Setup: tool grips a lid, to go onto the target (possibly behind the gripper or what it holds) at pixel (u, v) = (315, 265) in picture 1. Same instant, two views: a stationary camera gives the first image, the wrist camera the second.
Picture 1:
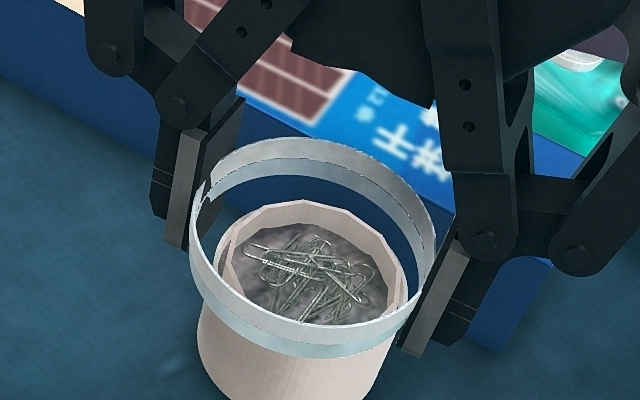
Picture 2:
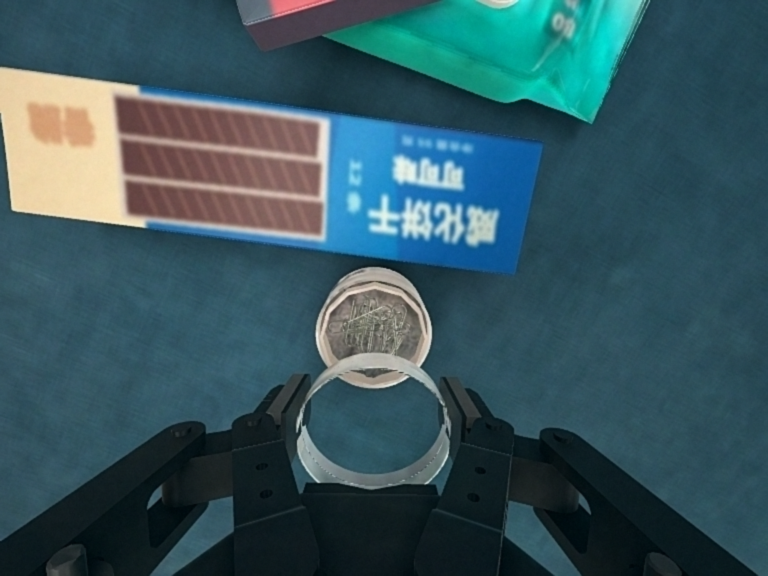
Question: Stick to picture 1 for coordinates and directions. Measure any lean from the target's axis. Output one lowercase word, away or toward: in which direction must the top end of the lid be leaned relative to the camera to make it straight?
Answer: away
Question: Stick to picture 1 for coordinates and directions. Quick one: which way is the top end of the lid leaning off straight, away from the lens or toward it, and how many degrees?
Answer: Toward the lens, 2°
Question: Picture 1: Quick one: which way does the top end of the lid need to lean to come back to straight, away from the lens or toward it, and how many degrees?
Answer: Away from the lens, 2°
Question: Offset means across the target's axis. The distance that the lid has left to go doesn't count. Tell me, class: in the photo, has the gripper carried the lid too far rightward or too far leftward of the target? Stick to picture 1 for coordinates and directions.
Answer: It has carried it too far leftward.
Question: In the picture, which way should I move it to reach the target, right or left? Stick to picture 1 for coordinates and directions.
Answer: right
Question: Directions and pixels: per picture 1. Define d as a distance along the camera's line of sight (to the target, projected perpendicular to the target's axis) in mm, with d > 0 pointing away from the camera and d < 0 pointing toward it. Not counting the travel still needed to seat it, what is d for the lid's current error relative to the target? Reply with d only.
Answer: -23
